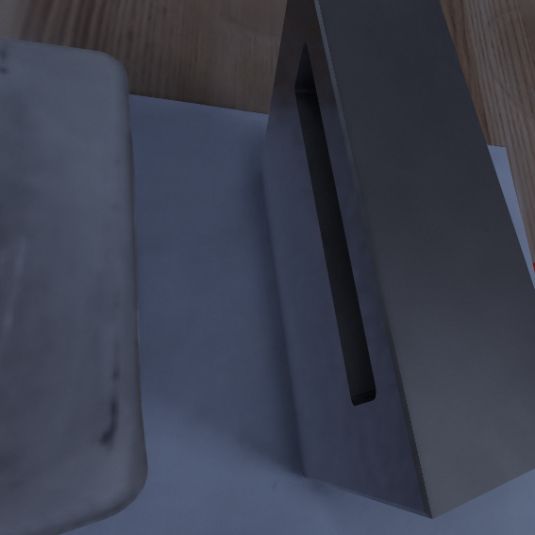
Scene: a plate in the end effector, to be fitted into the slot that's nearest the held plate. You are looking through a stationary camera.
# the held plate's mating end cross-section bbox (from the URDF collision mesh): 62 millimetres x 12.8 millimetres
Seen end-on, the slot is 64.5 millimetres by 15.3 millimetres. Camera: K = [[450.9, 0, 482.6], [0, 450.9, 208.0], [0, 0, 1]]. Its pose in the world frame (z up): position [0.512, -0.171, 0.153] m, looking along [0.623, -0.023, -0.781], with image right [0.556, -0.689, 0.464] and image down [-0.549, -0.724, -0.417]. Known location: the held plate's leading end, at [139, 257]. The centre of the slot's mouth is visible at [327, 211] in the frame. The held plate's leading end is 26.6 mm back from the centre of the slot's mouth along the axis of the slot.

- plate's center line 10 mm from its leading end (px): [40, 265]
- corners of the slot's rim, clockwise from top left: [305, 36], [378, 398], [352, 406], [294, 88]
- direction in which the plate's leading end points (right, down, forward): [0.79, -0.03, 0.61]
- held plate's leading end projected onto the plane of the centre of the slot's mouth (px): [332, 236]
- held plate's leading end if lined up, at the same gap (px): [138, 226]
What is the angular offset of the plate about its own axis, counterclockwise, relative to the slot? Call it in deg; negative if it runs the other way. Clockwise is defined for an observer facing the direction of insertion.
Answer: 0
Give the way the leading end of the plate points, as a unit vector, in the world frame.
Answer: [0.84, -0.54, -0.09]
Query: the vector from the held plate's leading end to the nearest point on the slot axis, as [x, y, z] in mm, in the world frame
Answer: [2.5, 4.0, 0.1]
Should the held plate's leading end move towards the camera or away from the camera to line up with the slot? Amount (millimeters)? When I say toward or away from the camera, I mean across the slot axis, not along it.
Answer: away, 1.7 mm
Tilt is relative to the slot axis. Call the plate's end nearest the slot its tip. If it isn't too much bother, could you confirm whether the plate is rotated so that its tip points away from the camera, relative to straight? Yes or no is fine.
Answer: Yes
